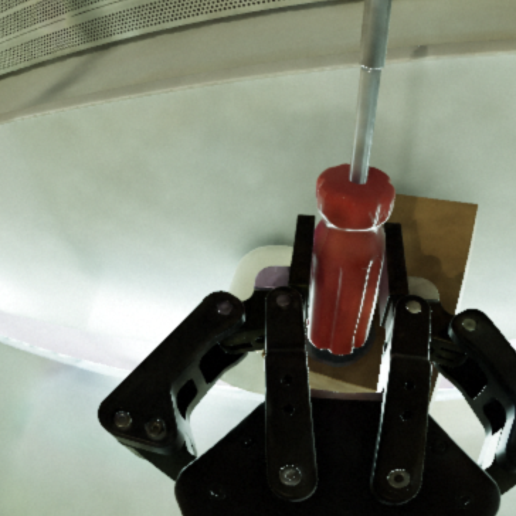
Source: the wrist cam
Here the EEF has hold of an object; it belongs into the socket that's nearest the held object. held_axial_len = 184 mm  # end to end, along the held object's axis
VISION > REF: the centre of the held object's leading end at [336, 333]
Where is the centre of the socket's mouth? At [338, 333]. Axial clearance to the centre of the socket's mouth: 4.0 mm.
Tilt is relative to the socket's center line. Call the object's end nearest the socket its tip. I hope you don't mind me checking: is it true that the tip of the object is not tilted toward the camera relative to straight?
No
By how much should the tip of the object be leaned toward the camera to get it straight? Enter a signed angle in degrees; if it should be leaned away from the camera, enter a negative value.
-5.4°
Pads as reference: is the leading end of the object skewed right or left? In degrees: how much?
Left, 0.6°
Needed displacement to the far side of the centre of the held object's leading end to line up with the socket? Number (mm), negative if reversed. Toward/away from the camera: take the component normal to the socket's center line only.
+2
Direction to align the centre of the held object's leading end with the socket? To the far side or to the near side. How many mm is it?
Far side, 2 mm
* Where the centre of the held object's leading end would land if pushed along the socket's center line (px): [338, 337]
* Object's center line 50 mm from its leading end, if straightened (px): [316, 274]
